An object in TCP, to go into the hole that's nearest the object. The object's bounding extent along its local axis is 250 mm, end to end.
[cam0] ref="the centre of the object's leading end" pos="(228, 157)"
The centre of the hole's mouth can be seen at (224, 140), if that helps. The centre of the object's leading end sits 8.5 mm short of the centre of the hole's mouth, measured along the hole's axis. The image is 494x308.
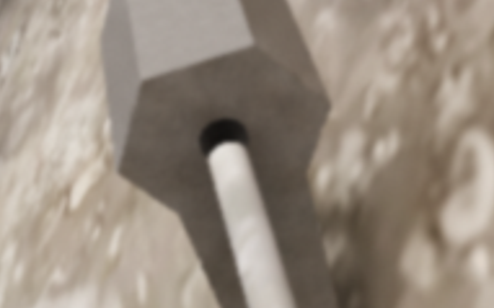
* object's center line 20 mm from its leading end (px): (248, 227)
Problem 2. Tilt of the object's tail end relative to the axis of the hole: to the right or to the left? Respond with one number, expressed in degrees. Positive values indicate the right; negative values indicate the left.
1
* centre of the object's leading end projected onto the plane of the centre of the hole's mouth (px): (221, 133)
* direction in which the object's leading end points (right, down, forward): [-0.18, -0.57, 0.80]
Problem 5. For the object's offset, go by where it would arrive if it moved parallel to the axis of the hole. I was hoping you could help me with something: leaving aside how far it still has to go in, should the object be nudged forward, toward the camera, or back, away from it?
back
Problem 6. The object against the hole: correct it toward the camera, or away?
away
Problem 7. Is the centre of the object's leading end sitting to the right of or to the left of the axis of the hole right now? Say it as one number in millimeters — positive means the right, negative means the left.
-0.1
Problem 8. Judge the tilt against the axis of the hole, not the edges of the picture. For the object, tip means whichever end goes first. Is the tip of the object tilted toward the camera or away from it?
toward
